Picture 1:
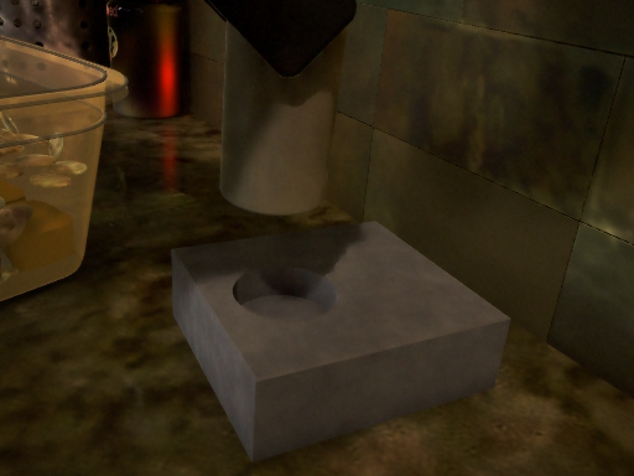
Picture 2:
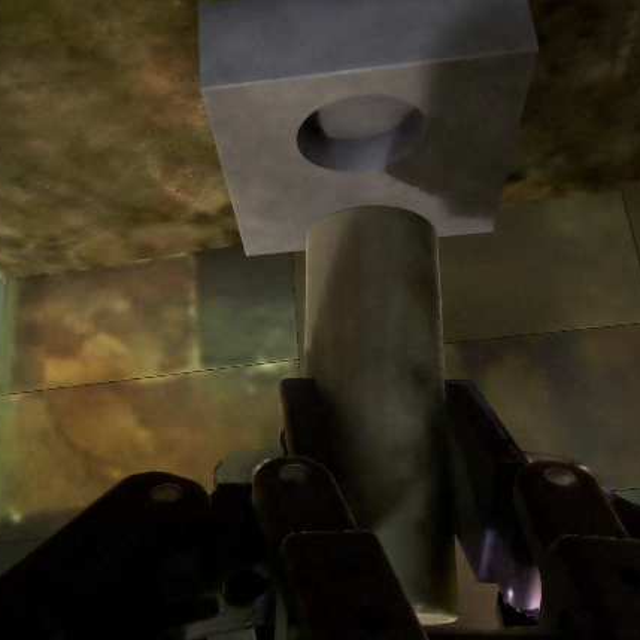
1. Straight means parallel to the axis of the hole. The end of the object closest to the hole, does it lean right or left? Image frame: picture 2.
It leans right.
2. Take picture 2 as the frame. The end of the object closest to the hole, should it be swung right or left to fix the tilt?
It should be swung left.
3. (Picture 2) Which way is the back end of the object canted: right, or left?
It's canted left.
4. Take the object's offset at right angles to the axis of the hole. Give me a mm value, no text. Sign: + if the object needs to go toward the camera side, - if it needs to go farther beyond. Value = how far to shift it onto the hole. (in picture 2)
-6.0
